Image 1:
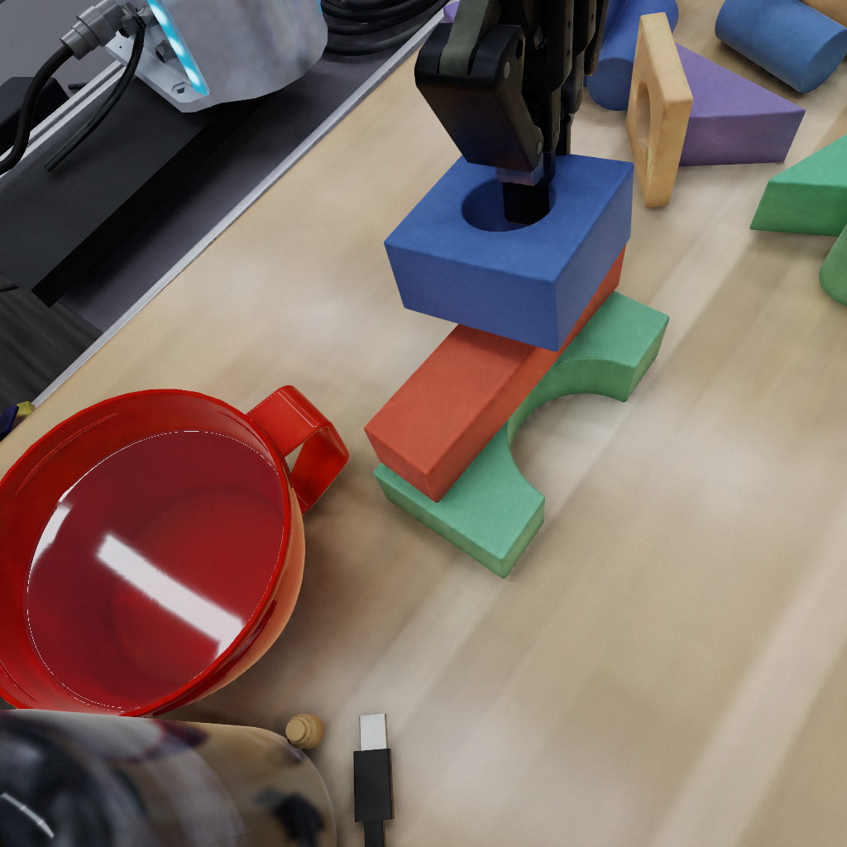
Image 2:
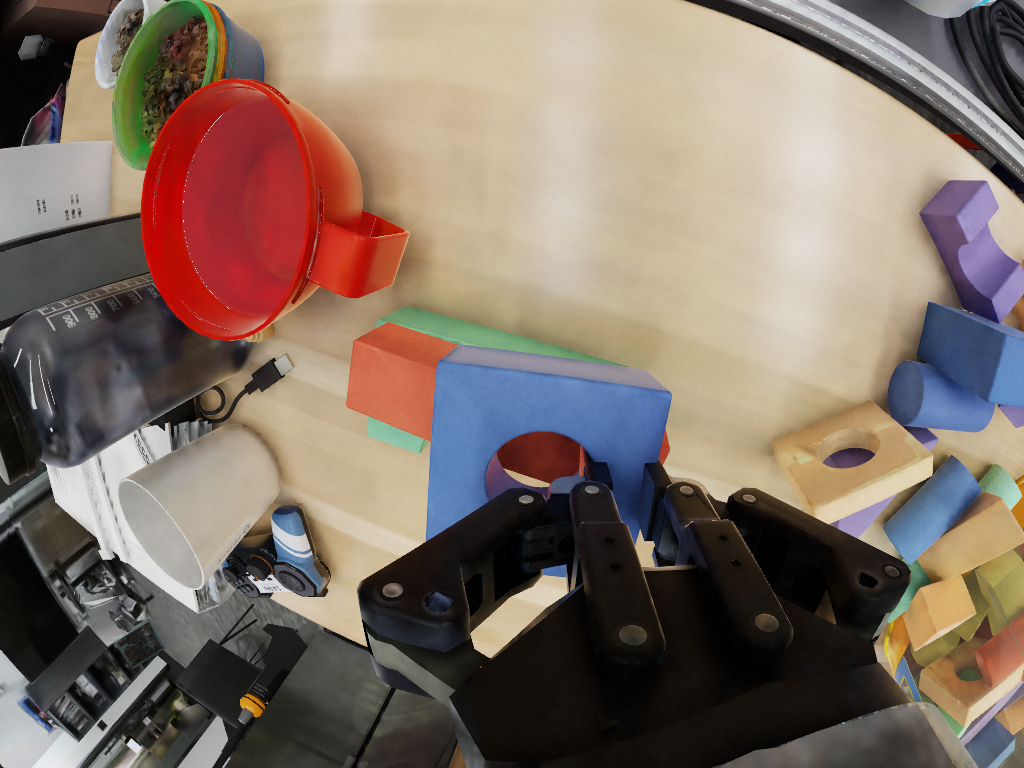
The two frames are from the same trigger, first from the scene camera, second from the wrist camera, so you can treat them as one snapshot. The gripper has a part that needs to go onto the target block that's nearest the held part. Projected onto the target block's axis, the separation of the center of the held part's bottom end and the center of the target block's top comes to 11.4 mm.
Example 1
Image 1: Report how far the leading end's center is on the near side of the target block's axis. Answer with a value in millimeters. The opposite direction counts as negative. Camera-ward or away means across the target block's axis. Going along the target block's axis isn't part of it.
-20.5
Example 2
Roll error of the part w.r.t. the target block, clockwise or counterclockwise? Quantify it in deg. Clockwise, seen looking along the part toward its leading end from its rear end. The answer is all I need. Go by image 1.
9 degrees counterclockwise
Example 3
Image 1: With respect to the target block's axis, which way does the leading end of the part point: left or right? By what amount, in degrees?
4 degrees right
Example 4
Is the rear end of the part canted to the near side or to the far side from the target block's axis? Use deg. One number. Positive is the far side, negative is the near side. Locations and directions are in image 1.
+11
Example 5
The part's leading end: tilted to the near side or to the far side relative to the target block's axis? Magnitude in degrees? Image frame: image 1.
11 degrees to the near side
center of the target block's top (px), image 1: (502, 327)
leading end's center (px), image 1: (516, 272)
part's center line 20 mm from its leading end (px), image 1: (512, 236)
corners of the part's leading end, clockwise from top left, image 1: (484, 208), (631, 236), (557, 354), (402, 308)
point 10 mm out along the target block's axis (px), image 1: (501, 313)
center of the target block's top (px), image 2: (495, 430)
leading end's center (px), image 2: (541, 445)
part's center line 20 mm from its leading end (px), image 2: (541, 465)
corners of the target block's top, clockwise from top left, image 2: (351, 340), (672, 449), (638, 514), (344, 409)
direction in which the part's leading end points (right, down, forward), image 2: [0.06, -0.24, 0.97]
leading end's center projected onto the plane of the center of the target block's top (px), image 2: (545, 432)
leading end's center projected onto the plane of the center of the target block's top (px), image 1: (517, 289)
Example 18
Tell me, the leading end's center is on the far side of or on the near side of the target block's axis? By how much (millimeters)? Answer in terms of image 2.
8.3 mm to the near side
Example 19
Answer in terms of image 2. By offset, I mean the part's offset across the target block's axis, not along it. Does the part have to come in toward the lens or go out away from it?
out
